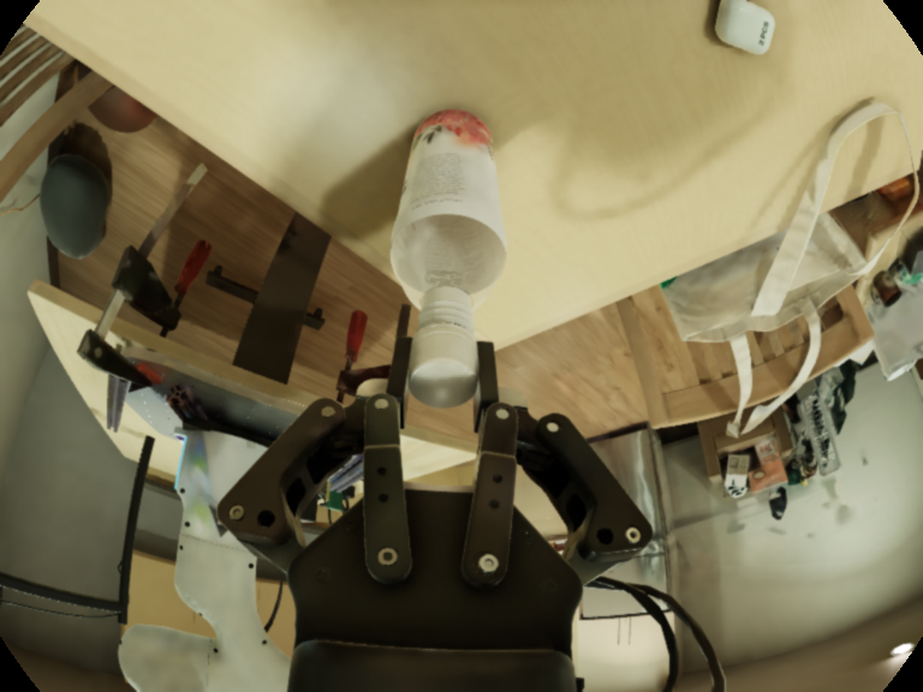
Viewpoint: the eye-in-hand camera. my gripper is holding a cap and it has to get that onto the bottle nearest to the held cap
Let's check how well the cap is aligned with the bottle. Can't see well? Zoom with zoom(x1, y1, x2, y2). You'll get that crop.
zoom(380, 300, 510, 430)
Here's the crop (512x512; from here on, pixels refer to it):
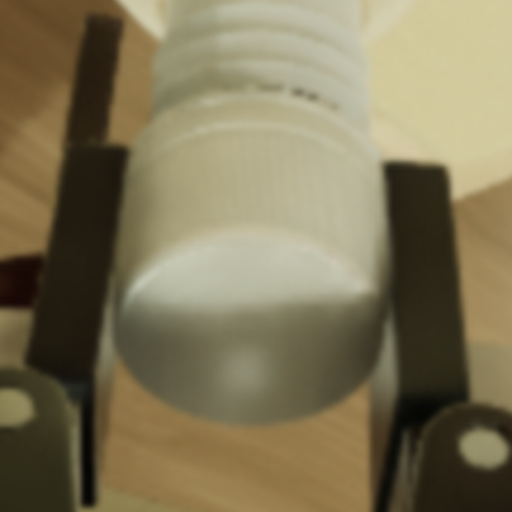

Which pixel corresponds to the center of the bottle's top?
(258, 148)

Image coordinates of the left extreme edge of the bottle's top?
(153, 144)

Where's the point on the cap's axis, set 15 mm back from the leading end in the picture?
(250, 285)

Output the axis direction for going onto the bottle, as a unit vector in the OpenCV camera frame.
[0.00, -0.84, 0.55]

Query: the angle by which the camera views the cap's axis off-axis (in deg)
39

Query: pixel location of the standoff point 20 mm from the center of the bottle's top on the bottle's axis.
(254, 295)

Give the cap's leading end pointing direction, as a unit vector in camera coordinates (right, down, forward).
[0.00, -0.62, 0.78]

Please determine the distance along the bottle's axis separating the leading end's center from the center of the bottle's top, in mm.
6.8

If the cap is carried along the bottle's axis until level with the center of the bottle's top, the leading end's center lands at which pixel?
(256, 150)

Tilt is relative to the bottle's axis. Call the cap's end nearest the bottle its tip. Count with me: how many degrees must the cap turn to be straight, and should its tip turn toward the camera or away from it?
18 degrees, toward the camera.

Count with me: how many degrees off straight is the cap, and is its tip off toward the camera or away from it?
18 degrees, away from the camera.

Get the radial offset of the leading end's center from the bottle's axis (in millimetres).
0.7
